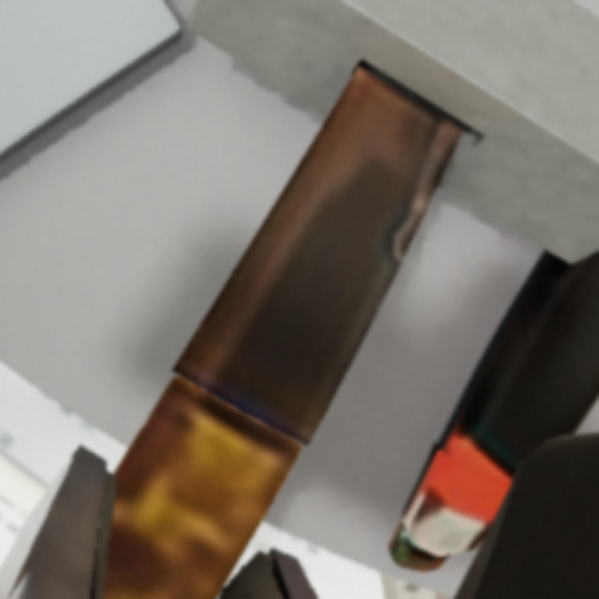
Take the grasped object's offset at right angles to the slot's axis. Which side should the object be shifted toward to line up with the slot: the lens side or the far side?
the far side
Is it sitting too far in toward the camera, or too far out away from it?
Too far in toward the camera
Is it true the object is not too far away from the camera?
Yes
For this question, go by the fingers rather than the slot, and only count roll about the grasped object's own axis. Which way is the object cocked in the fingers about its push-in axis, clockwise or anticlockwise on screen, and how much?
anticlockwise, 9°
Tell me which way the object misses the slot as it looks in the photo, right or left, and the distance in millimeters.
Left, 1.7 millimeters
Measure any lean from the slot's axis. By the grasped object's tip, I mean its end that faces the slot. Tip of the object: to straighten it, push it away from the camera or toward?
Away
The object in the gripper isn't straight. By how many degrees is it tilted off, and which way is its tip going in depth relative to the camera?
5°, tip toward the camera
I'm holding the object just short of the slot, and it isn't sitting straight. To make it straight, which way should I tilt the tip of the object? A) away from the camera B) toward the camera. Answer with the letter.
A
